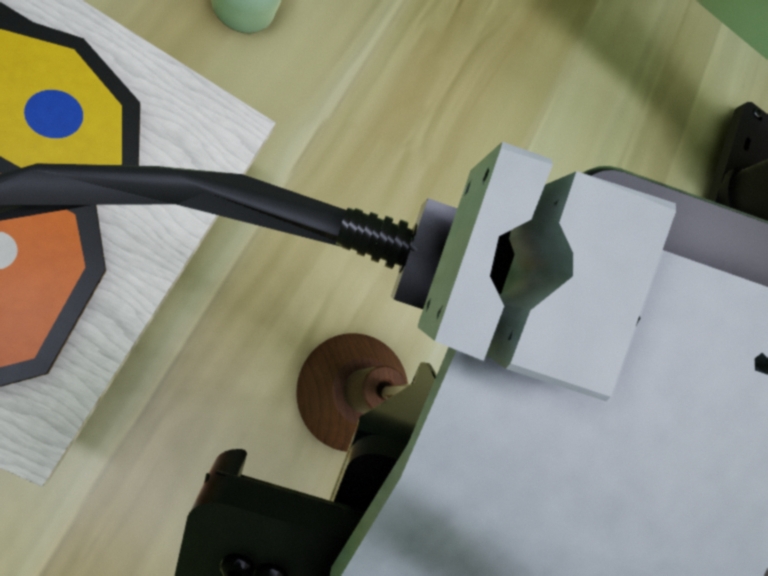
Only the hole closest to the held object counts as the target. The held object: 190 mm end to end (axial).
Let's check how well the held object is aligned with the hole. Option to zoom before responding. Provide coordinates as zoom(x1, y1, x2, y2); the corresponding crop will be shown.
zoom(350, 360, 450, 460)
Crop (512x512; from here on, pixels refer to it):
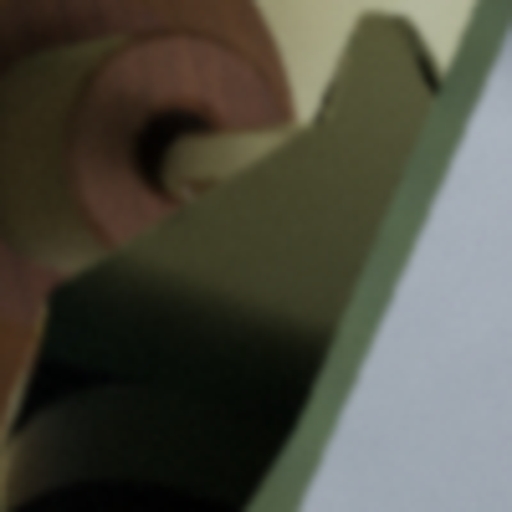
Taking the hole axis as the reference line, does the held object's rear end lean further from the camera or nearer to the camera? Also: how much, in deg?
13 deg nearer
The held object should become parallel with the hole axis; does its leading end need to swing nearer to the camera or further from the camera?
nearer
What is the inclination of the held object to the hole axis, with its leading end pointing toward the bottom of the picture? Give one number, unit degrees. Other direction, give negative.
0
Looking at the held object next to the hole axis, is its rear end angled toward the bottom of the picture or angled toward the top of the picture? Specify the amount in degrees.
0 deg
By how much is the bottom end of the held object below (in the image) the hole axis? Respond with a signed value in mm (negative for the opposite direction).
+2
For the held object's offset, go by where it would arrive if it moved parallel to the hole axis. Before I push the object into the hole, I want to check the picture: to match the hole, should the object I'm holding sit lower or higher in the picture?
higher
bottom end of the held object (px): (191, 168)
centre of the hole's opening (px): (181, 150)
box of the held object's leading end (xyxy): [159, 136, 222, 200]
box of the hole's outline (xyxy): [136, 101, 226, 198]
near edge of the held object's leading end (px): (159, 170)
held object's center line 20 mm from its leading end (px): (215, 168)
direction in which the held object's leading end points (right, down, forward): [-0.12, 0.18, 0.98]
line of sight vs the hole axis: 20 deg
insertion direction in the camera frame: [-0.33, 0.19, 0.92]
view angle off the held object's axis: 7 deg
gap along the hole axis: 2 mm
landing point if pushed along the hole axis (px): (185, 168)
